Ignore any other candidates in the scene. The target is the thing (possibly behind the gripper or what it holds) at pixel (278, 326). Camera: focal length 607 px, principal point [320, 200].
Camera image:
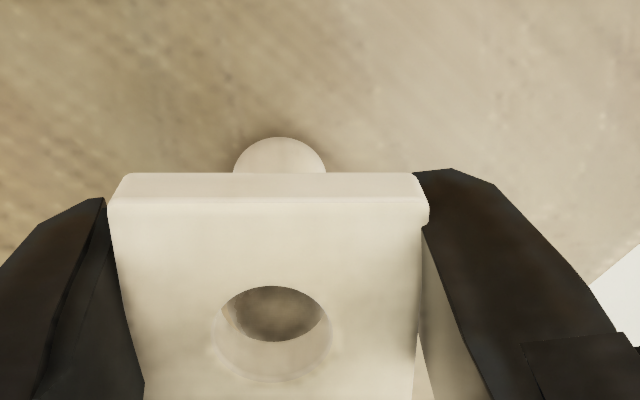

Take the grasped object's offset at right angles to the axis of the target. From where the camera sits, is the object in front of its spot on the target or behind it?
in front
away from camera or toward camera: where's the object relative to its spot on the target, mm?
toward camera, 9.2 mm
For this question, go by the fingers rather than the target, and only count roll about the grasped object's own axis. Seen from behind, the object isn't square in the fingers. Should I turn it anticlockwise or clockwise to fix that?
anticlockwise
